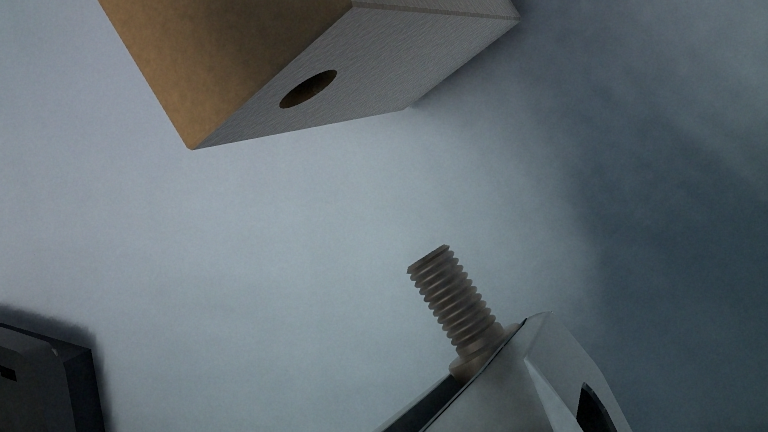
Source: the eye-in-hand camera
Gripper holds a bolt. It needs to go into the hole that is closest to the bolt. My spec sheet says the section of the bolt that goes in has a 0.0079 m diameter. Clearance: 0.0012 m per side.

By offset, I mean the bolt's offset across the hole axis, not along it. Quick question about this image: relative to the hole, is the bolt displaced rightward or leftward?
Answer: It's displaced rightward.

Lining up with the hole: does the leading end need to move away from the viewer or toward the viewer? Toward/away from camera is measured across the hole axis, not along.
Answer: Toward

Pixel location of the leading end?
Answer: (425, 255)

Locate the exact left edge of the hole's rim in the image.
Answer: (279, 107)

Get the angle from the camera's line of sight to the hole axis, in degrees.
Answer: 75 degrees

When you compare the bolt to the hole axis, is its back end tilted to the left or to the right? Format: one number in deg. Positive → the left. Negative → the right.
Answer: -1

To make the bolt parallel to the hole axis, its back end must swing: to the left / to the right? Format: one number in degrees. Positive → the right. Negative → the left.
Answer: -1

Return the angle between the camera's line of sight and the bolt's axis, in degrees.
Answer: 89 degrees

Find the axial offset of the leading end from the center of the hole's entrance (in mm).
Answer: 31.2 mm

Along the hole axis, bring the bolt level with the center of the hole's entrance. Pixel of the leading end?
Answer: (320, 87)

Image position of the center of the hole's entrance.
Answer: (308, 89)

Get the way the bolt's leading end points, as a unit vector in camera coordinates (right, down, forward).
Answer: [-0.54, -0.84, 0.09]

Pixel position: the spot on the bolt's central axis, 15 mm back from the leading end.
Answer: (479, 338)

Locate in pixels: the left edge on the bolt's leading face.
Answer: (403, 269)
